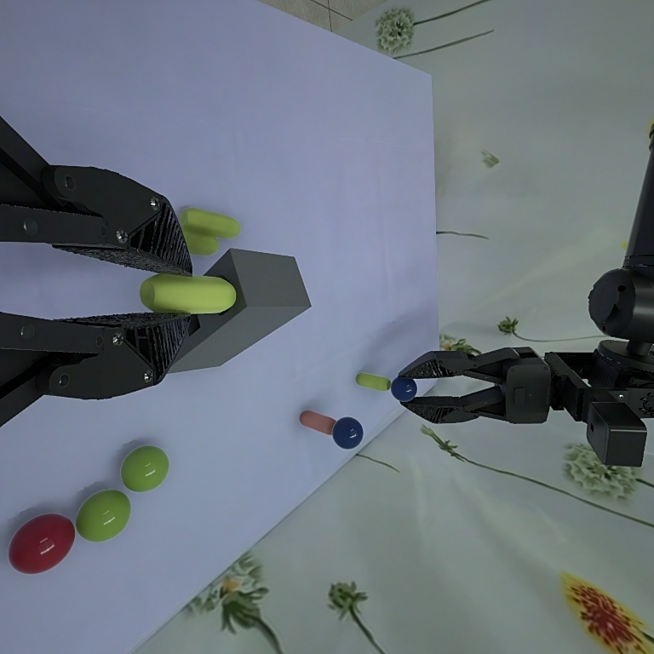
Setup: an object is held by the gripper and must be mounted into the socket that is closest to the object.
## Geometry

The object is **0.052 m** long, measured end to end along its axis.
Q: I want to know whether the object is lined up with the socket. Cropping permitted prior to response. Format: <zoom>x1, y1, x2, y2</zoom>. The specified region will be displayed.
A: <zoom>80, 190, 260, 370</zoom>
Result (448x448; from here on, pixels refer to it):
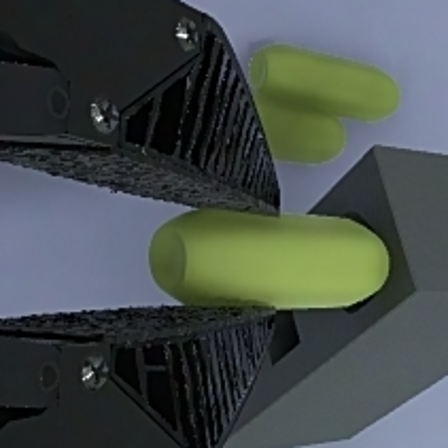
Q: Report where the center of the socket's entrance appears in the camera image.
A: [351, 262]
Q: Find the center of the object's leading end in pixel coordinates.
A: [370, 263]
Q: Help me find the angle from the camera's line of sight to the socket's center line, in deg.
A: 57°
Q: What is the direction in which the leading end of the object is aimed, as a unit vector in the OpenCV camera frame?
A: [0.52, -0.05, 0.85]
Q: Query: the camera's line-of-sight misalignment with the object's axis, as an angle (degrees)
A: 47°
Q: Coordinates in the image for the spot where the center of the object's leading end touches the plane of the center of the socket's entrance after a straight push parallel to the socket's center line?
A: [374, 263]
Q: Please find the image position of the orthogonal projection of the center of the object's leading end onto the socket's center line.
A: [347, 262]
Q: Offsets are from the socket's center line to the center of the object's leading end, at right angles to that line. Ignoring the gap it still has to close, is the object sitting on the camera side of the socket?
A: Yes
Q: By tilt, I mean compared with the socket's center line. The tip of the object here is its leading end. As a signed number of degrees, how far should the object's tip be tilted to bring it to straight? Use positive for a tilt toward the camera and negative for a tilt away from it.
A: +9°
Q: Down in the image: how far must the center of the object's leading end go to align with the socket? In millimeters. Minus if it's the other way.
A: 0
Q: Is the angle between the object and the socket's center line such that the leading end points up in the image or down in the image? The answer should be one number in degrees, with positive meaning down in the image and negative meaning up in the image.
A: 0
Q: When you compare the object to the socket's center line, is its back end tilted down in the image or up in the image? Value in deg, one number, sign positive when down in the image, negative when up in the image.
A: 0
